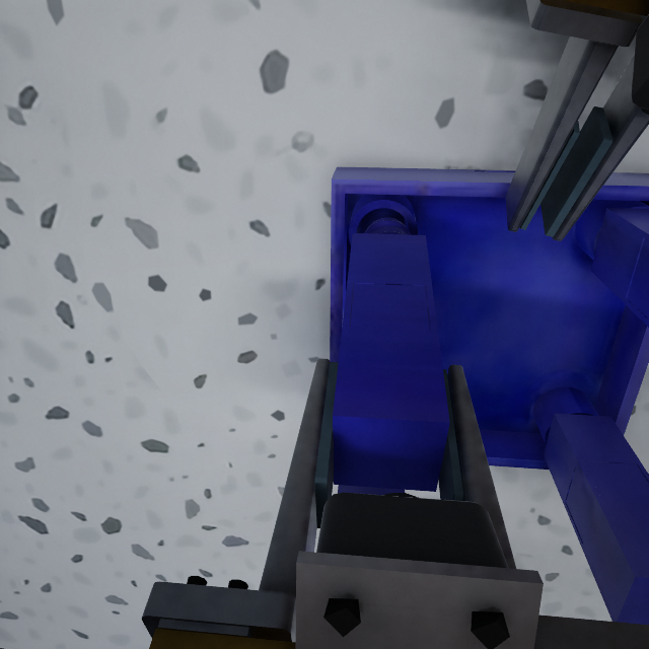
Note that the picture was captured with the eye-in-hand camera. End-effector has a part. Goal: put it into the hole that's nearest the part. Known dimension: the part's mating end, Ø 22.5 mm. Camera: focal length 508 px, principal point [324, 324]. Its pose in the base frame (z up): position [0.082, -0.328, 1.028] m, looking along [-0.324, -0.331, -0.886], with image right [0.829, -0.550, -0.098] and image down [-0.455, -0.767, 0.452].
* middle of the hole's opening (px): [382, 234]
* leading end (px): [386, 237]
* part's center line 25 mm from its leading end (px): [386, 265]
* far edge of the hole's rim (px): [383, 259]
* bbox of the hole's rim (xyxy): [356, 207, 409, 259]
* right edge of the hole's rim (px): [409, 232]
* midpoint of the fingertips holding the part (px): [387, 388]
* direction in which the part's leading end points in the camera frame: [0.09, -0.61, 0.79]
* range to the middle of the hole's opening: 24.7 cm
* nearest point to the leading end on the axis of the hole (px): [382, 237]
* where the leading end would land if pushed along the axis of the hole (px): [386, 234]

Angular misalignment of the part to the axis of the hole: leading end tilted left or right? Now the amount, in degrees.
1° right

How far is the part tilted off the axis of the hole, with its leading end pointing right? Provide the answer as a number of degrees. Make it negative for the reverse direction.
1

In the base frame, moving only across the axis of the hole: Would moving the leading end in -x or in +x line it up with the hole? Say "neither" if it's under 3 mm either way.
neither

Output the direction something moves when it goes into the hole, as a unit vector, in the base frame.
[0.00, 0.00, -1.00]

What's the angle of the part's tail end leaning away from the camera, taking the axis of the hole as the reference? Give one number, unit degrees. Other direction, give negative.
11

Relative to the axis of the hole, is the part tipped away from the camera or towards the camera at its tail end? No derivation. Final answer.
away

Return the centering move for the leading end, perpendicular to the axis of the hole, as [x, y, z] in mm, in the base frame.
[-1.5, 0.9, 0.0]

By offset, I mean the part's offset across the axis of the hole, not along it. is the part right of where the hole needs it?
yes

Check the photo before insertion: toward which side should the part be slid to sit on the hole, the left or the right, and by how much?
The left, 1.8 mm

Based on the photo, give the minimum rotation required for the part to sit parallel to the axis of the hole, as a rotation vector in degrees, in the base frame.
[-9, 6, 0]
